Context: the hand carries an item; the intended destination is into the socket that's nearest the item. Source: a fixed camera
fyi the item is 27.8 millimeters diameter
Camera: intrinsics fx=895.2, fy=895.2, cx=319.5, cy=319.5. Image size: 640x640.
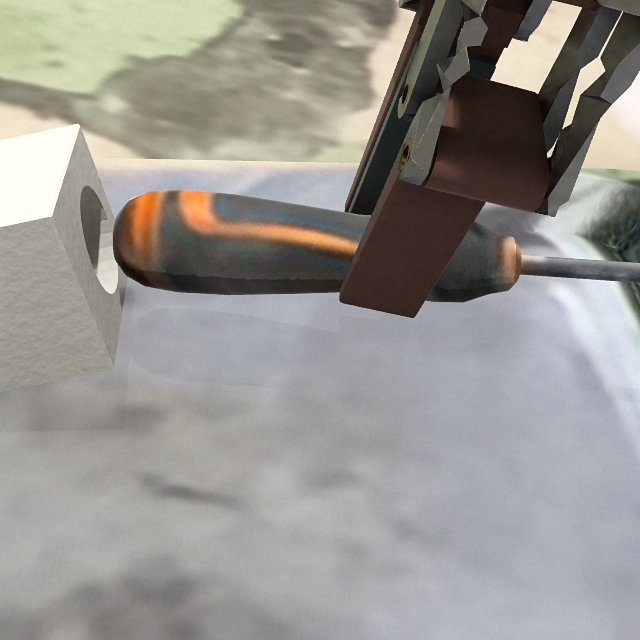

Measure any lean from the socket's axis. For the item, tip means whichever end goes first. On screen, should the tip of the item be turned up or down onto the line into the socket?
down
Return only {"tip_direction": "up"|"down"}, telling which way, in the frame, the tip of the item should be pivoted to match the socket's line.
{"tip_direction": "down"}
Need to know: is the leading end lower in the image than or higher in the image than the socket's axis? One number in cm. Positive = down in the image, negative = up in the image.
0.00
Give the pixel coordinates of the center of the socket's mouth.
(100, 239)
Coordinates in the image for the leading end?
(115, 236)
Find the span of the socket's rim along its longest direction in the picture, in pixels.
111 px
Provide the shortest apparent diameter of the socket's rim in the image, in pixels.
28 px
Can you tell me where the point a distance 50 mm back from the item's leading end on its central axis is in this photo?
(297, 248)
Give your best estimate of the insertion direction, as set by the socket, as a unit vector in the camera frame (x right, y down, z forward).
[-0.98, 0.20, 0.03]
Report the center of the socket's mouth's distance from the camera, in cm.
25.3 cm
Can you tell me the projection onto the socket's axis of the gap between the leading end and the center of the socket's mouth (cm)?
0.43 cm
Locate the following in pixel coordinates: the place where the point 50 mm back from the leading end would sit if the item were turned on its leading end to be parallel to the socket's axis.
(294, 199)
